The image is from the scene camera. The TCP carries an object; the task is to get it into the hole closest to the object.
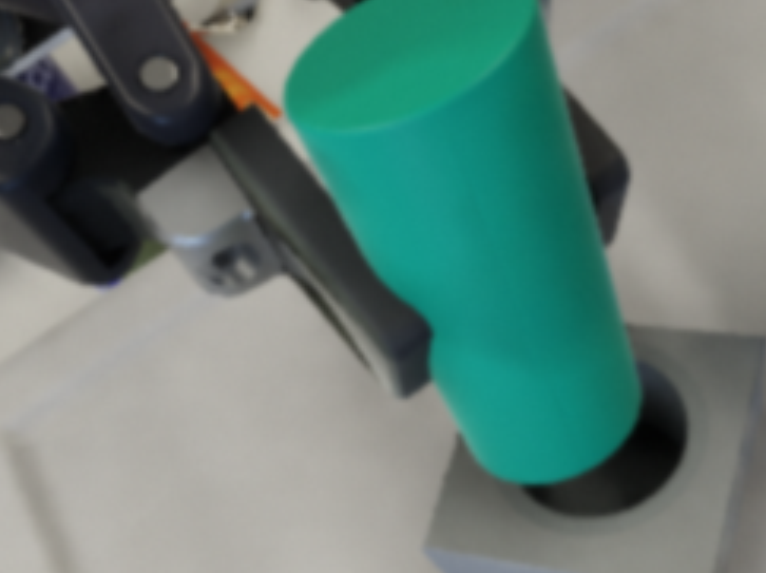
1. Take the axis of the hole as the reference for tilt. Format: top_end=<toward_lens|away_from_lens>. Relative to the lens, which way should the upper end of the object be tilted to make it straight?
top_end=toward_lens
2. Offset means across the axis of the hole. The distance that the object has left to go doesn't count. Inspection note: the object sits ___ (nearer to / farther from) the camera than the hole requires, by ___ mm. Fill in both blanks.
Farther from, 3 mm
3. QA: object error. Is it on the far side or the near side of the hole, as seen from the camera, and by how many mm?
Far side, 3 mm
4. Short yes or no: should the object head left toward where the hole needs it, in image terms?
No
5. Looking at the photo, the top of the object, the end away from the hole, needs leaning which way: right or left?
right
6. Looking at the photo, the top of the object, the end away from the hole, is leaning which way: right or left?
left
